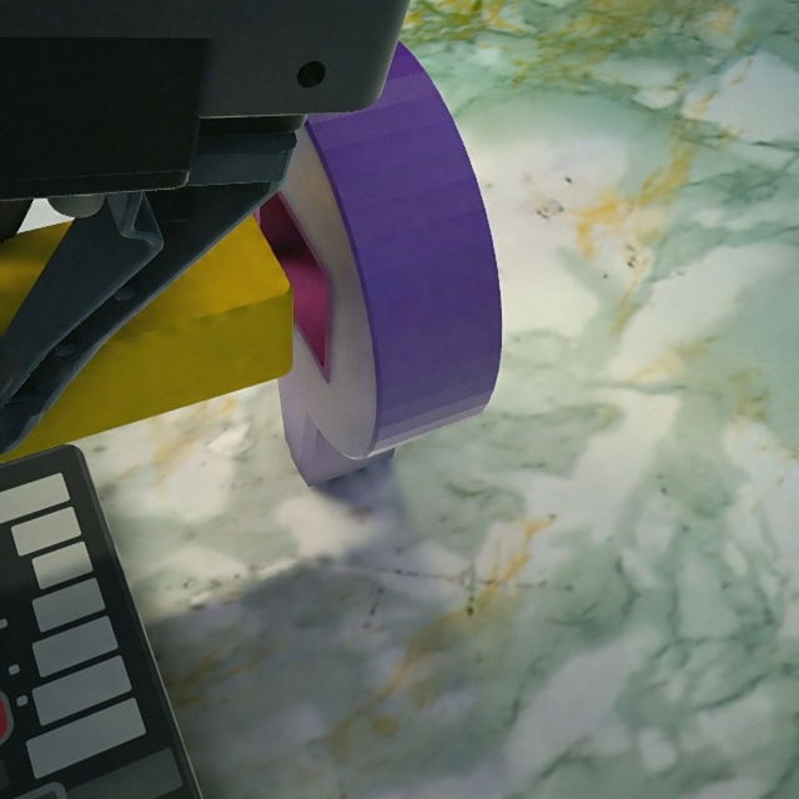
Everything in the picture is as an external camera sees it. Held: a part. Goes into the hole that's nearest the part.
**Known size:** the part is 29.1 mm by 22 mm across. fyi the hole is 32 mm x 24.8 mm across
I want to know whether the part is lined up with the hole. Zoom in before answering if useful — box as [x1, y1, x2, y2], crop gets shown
[30, 70, 460, 500]
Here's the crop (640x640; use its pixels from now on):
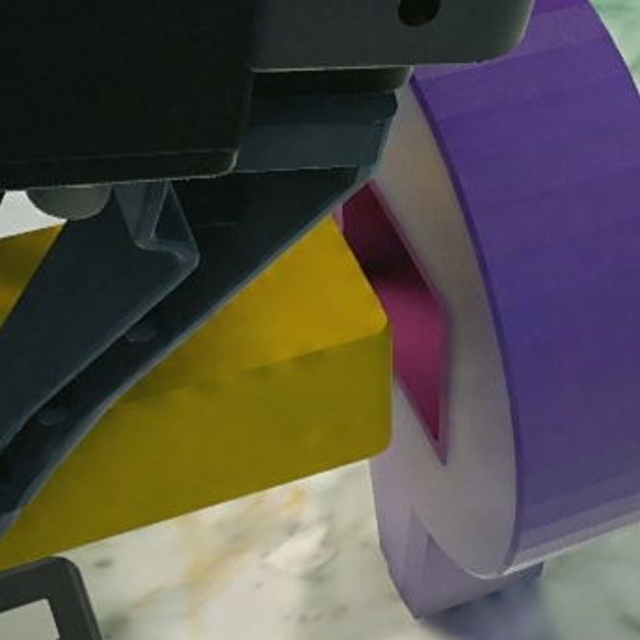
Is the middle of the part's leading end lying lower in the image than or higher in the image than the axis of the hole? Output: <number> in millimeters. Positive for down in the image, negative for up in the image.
1
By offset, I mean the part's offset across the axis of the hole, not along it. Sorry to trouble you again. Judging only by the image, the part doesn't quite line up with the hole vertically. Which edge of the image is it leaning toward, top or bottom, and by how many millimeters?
Bottom, 1 mm
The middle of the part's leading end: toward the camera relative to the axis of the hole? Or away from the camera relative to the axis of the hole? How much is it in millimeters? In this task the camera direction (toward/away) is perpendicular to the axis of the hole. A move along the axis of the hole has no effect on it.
toward, 5 mm
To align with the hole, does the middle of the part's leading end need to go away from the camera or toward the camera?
away
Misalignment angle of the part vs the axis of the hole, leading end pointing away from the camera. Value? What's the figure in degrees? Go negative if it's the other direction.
1
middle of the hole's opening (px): (388,290)
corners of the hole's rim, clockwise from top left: (338,130), (441,310), (438,447), (345,274)
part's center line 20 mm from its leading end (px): (188,353)
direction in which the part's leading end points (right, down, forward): [0.90, -0.29, 0.32]
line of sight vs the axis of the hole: 76 deg
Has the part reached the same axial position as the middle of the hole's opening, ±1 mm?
no
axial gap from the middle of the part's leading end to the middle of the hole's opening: 6 mm
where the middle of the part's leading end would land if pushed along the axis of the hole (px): (400,295)
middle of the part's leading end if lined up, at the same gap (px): (342,303)
